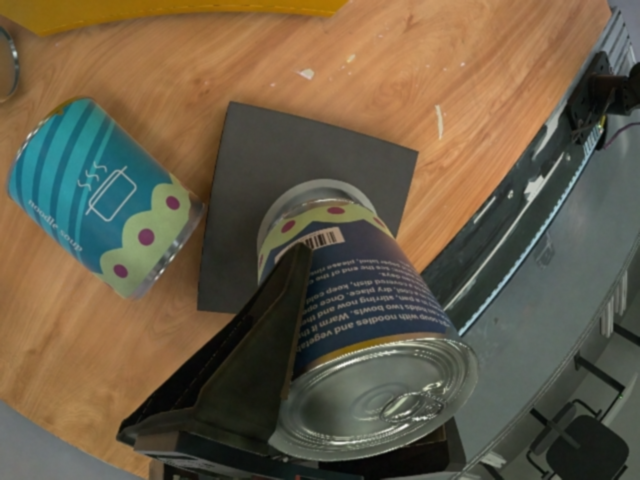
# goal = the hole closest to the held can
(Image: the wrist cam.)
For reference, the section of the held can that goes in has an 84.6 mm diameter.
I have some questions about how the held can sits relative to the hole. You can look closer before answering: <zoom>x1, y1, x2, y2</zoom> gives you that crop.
<zoom>170, 110, 510, 450</zoom>
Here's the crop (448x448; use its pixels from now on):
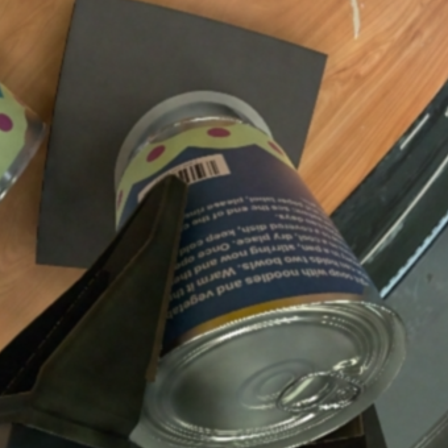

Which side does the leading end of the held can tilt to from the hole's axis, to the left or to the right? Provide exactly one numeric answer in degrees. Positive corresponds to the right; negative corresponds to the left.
+9

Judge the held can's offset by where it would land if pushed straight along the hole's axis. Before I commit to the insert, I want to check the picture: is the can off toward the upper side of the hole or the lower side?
It's off toward the upper side in the picture.

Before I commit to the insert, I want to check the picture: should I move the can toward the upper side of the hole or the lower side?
Move it toward the lower side in the picture.

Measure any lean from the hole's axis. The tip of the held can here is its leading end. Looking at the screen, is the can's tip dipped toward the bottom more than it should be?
No

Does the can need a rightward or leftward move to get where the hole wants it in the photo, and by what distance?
Rightward, 9.8 mm

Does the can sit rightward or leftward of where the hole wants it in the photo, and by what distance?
Leftward, 9.8 mm
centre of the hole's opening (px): (200, 177)
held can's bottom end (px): (206, 196)
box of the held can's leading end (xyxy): [118, 114, 289, 262]
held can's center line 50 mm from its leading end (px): (228, 265)
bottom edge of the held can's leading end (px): (202, 262)
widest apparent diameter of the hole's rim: 151 px
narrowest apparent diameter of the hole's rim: 135 px
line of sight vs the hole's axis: 27°
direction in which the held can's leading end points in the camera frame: [-0.16, -0.49, 0.86]
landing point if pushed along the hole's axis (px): (184, 172)
